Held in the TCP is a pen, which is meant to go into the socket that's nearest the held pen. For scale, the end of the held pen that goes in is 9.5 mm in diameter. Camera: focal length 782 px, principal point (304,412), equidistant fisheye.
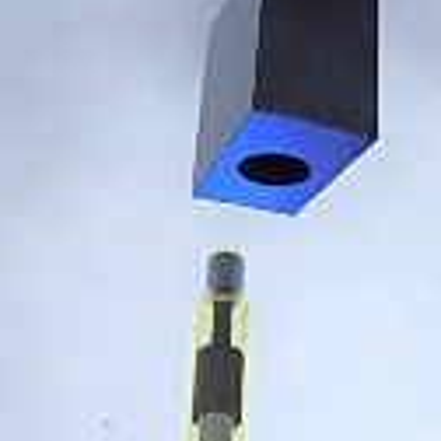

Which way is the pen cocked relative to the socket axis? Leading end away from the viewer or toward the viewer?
Away
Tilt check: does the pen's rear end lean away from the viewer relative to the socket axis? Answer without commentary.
No
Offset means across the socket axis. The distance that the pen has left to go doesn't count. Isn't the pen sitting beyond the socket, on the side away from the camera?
No
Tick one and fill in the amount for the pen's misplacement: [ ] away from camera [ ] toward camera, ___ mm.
Toward camera, 5 mm
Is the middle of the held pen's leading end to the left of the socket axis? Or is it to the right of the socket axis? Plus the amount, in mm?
7 mm left
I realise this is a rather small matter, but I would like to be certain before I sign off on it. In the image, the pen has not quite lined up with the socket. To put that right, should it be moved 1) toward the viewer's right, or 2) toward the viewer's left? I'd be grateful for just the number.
1
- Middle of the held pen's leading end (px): (226,256)
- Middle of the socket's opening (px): (274,170)
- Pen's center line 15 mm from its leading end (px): (221,330)
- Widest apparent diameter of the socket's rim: 74 px
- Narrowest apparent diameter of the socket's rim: 33 px
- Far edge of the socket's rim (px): (272,186)
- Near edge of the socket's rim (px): (276,153)
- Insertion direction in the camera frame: [0.04, -0.99, 0.15]
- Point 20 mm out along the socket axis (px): (268,272)
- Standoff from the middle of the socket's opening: 19 mm
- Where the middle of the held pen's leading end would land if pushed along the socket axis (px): (234,156)
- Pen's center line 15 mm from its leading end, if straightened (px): (220,341)
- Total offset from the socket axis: 9 mm
